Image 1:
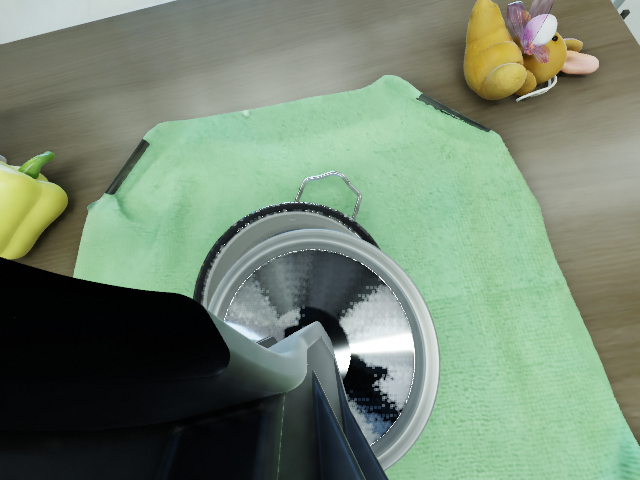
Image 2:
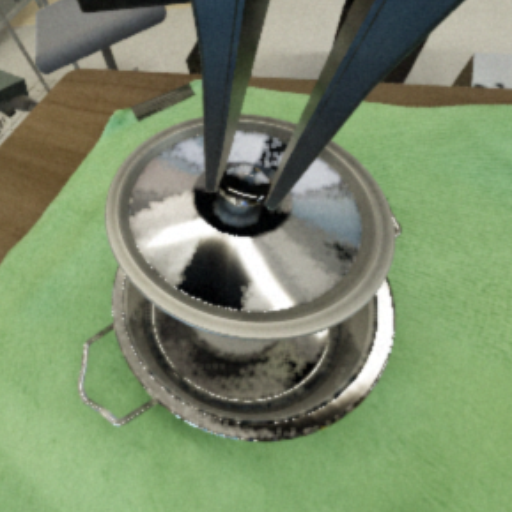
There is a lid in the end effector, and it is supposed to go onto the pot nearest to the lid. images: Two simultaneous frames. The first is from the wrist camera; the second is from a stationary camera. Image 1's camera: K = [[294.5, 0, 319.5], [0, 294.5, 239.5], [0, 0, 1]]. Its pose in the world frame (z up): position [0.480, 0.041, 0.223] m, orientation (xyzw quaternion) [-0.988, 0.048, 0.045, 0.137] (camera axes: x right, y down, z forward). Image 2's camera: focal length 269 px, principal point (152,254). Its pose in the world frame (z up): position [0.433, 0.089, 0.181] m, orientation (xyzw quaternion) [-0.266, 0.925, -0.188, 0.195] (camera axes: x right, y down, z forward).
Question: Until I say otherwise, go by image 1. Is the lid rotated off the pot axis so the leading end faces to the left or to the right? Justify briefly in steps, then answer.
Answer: Leading end at (310,348)
10 mm back along its center line: (303,354)
If it were straight, that would be at (306,351)
The difference has a component of 3.6 px to the left
At about 2.64 px/mm, that's 3.6 / 2.64 = 1.4 mm
Its tail end leans asin(1.4 / 10) = 8° that way, so its leading end points to the right
Answer: Right
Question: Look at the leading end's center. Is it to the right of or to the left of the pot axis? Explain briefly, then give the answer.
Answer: Leading end at (310,348), pot at (290,297)
Gap along the axis ≈ 16.2 mm
Pushed straight on, it lands at (315,345)
Its miss has a component of 25.3 px to the right
Scale that way ≈ 2.09 px/mm
Offset = 25.3 / 2.09 = 12.1 mm
Answer: Right
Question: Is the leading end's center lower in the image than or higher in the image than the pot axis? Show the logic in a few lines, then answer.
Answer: Leading end at (310,348), pot at (290,297)
Gap along the axis ≈ 16.2 mm
Pushed straight on, it lands at (315,345)
Its miss has a component of 48.8 px toward the bottom of the picture
Scale that way ≈ 2.2 px/mm
Offset = 48.8 / 2.2 = 22.2 mm
Answer: Lower
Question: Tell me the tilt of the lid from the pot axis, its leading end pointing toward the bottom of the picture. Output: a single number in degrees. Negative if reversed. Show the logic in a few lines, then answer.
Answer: Leading end at (310,348)
10 mm back along its center line: (303,354)
If it were straight, that would be at (306,351)
The difference has a component of 3.7 px toward the bottom of the picture
At about 2.84 px/mm, that's 3.7 / 2.84 = 1.3 mm
Its tail end leans asin(1.3 / 10) = 7° that way, so its leading end points toward the top of the picture
Answer: -7
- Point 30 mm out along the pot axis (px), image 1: (275,290)
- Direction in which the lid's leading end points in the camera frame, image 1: [0.24, 0.13, 0.96]
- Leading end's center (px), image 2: (238,204)
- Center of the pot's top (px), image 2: (233,283)
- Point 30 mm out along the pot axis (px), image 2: (232,246)
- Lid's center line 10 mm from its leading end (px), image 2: (244,185)
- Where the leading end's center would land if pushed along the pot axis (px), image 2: (237,227)
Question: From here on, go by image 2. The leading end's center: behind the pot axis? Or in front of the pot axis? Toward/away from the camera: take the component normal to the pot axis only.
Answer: Behind
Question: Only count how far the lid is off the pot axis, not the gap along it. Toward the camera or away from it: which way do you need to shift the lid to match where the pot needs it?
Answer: Toward
